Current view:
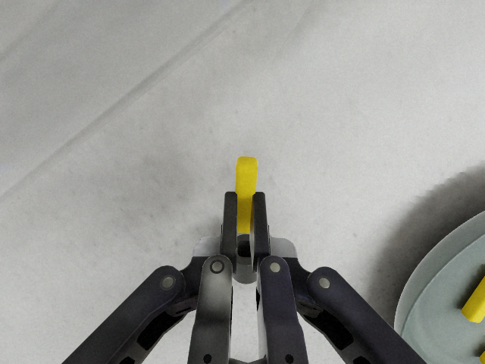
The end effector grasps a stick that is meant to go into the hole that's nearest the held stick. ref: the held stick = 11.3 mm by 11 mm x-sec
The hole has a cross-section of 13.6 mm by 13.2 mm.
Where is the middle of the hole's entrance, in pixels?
(246, 248)

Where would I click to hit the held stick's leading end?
(243, 227)

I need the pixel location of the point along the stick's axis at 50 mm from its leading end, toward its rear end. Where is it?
(246, 165)

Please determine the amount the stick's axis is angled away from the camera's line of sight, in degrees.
37.3°

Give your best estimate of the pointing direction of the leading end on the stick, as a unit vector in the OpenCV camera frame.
[-0.03, 0.74, 0.67]

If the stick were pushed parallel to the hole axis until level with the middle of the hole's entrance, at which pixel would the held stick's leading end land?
(242, 252)

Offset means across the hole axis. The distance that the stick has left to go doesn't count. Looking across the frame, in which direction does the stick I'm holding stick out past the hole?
To the left.

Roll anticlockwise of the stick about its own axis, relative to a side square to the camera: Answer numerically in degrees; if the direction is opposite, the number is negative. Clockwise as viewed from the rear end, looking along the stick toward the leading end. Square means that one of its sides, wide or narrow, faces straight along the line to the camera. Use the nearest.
-0.7

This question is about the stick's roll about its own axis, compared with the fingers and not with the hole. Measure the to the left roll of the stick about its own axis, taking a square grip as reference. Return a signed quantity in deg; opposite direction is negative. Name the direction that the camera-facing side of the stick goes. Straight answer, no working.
+3.8

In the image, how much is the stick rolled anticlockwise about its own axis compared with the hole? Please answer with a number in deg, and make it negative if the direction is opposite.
-1.0

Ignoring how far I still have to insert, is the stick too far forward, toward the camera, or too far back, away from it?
It's too far forward.

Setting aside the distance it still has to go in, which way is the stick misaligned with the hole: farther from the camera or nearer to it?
Nearer
